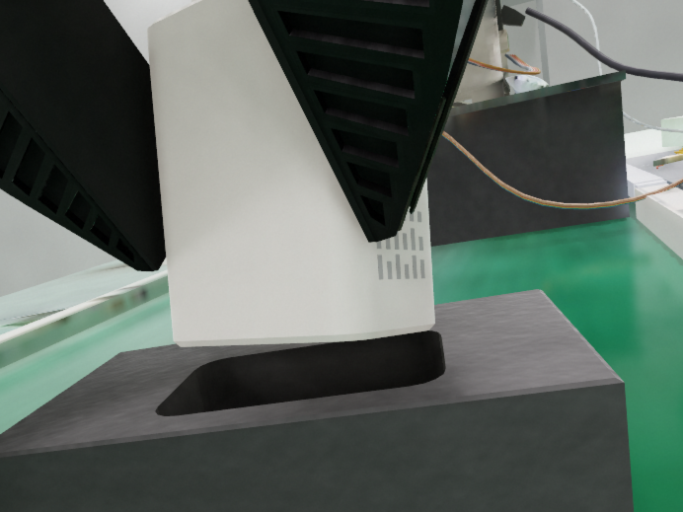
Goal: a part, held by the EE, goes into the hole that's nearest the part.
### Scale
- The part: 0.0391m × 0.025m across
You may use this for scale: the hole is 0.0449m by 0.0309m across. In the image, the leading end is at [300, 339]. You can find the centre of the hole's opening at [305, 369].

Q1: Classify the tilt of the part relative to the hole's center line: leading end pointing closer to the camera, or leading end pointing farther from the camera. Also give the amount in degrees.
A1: closer, 11°

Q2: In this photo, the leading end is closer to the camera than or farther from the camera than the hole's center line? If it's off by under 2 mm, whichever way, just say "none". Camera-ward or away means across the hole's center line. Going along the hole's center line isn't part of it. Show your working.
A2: Leading end at [300, 339], hole at [305, 369]
Gap along the axis ≈ 5.1 mm
Pushed straight in, it lands at [306, 369]
Its miss has a component of 0.1 px farther from the camera
Scale that way ≈ 1.64 px/mm
Offset = 0.1 / 1.64 = 0.1 mm
=> none

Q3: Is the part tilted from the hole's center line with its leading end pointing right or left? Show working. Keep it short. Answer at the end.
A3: Leading end at [300, 339]
30 mm back along its center line: [287, 152]
If it were straight, that would be at [264, 150]
The difference has a component of 23.0 px right
At about 6.43 px/mm, that's 23.0 / 6.43 = 3.6 mm
Its upper end leans asin(3.6 / 30) = 7° that way, so its leading end points left
=> left

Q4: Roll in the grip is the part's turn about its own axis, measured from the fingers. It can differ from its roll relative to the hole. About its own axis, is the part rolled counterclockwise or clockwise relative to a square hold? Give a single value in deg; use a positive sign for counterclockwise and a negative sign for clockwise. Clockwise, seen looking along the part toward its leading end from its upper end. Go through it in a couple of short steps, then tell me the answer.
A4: Across its leading end, its midline runs from [216, 342] to [406, 335]
Square in the fingers, that would run from [209, 343] to [411, 334]
So it's rolled about 5° clockwise
=> -5

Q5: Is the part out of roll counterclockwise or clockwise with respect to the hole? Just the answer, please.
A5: clockwise

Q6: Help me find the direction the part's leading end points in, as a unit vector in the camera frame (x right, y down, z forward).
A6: [0.07, 0.99, 0.07]

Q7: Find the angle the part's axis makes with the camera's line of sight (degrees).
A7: 87°
